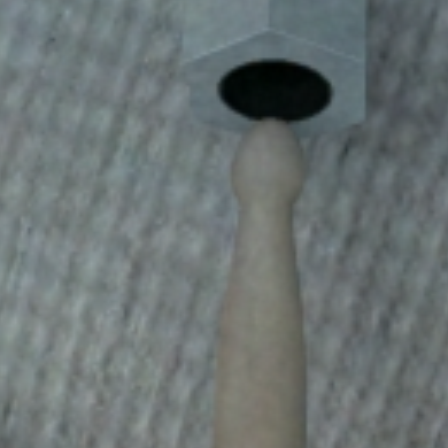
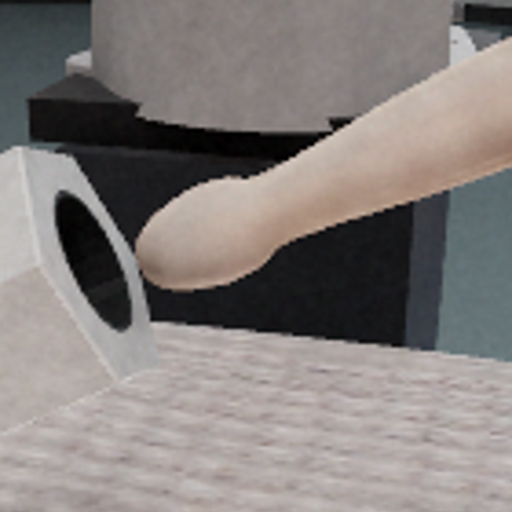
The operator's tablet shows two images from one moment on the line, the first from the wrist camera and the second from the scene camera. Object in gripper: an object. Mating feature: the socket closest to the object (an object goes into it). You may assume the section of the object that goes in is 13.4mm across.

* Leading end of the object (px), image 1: (271, 123)
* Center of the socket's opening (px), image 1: (275, 92)
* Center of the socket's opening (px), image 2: (94, 260)
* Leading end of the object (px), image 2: (140, 265)
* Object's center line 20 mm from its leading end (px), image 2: (281, 204)
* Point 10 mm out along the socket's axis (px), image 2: (161, 228)
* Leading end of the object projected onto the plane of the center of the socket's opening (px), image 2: (106, 281)
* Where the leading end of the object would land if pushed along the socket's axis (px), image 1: (273, 102)

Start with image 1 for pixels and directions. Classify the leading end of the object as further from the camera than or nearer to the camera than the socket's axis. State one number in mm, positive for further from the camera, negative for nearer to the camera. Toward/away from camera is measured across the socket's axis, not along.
3.3

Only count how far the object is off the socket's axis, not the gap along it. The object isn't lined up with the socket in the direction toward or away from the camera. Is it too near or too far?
Too far

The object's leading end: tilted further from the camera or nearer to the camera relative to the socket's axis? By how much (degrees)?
1.2° nearer

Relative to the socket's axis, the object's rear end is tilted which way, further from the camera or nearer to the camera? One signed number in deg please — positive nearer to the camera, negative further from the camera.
-1.2

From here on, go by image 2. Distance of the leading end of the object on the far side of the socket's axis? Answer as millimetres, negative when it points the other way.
0.7
